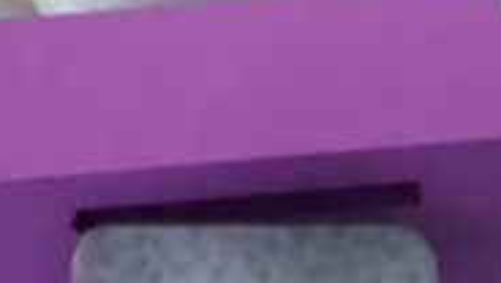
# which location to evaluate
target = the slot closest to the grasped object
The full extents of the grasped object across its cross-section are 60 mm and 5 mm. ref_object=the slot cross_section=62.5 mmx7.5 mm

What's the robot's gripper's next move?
Tilt the grasped object's tail end 5 deg right and 10 deg to the near side, pivoting on its leading end. Then push it straight in.
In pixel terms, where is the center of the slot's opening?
[250, 207]
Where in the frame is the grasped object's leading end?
[251, 220]
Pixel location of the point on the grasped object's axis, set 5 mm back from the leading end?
[252, 249]
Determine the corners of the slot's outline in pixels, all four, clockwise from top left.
[65, 211], [430, 179], [427, 203], [72, 234]
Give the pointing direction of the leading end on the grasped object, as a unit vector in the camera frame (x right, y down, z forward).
[0.01, -0.77, 0.63]
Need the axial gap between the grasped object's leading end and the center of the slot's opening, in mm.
2.5 mm
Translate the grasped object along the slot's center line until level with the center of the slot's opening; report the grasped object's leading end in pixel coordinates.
[250, 206]
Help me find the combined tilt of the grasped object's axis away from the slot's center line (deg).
11 deg
